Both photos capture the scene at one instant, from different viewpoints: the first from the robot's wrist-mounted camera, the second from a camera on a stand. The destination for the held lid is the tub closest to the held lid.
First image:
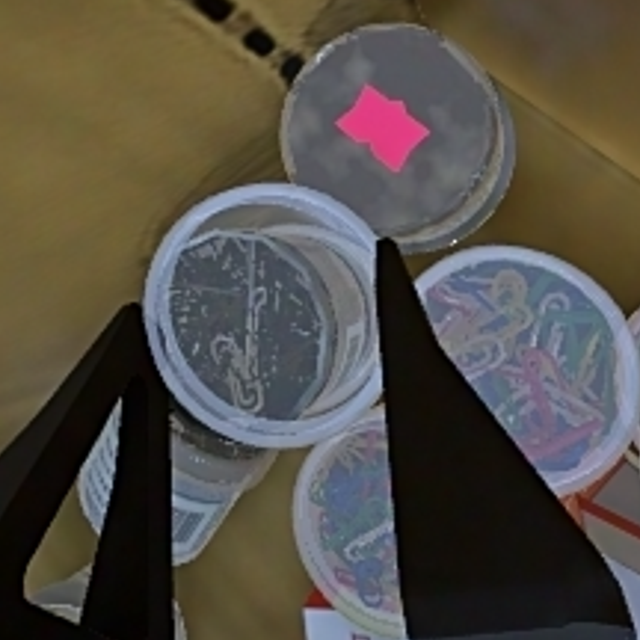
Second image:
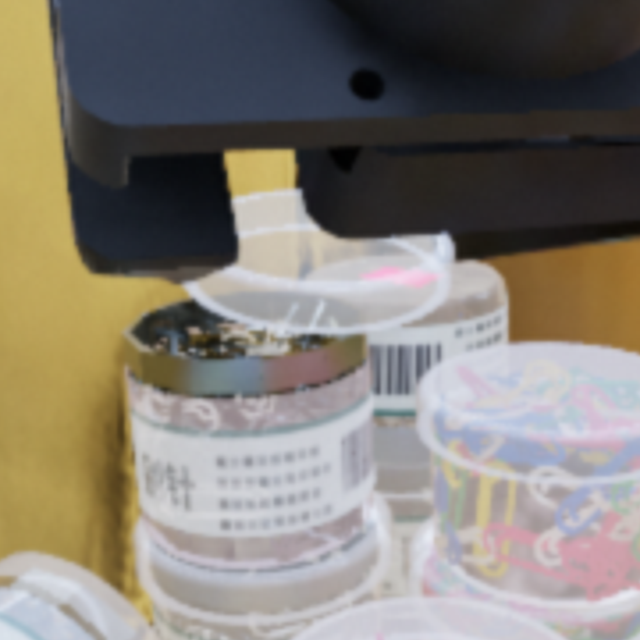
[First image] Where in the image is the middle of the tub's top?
(226, 333)

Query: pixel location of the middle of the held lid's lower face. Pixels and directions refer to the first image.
(275, 309)

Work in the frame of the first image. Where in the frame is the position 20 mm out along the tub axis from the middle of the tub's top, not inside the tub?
(188, 344)

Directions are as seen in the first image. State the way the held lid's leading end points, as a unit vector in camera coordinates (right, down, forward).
[0.26, -0.06, 0.96]

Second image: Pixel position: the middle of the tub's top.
(246, 321)

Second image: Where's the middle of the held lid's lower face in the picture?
(316, 273)

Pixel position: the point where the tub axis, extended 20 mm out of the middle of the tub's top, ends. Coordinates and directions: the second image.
(240, 224)

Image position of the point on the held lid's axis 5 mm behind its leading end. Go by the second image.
(317, 251)

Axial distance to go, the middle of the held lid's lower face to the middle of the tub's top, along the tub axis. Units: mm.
7.7 mm

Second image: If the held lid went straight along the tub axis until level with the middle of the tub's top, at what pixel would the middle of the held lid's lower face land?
(318, 309)

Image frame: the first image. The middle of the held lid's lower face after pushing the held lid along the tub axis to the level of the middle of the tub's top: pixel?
(286, 306)

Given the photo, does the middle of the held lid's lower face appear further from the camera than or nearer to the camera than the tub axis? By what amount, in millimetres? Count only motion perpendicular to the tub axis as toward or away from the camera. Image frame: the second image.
Further, 6.5 mm

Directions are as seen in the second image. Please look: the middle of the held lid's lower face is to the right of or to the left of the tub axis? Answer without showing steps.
Right

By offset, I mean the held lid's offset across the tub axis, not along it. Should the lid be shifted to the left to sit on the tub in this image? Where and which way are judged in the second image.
Yes

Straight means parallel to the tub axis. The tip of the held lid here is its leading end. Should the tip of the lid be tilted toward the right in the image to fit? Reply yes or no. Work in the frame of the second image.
yes

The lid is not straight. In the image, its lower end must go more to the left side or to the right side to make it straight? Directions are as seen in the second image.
right

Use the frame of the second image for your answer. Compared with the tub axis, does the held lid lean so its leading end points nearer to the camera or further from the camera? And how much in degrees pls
Further, 10 degrees

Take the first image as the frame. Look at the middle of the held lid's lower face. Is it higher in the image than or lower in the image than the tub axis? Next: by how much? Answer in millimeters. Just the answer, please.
Higher, 2.7 mm

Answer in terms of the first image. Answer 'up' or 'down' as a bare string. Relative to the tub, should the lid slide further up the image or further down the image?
down
